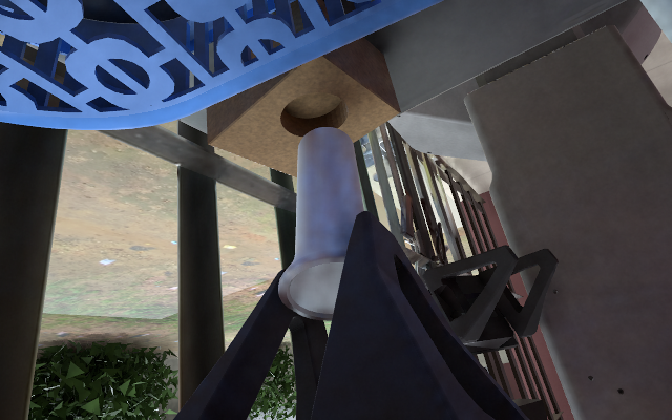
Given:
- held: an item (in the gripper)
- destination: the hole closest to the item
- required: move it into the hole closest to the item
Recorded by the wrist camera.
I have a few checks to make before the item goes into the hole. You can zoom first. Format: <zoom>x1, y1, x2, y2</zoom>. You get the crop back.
<zoom>80, 20, 400, 340</zoom>
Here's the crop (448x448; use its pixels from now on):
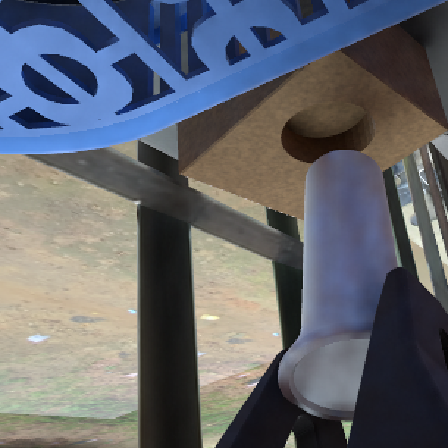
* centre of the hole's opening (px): [328, 135]
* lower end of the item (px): [344, 182]
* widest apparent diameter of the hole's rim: 96 px
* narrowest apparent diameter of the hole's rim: 61 px
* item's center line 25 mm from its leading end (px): [348, 241]
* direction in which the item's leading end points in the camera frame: [-0.06, -0.70, 0.71]
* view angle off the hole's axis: 51.7°
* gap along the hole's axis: 17.2 mm
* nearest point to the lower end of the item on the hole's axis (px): [337, 183]
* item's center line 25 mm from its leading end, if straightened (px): [359, 261]
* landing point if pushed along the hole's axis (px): [335, 133]

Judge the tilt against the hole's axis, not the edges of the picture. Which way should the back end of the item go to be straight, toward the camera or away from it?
Away from the camera, by 21.2°.

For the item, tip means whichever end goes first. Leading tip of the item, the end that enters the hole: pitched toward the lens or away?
Away

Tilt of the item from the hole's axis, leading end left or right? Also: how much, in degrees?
right, 4.2°
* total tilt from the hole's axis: 21.6°
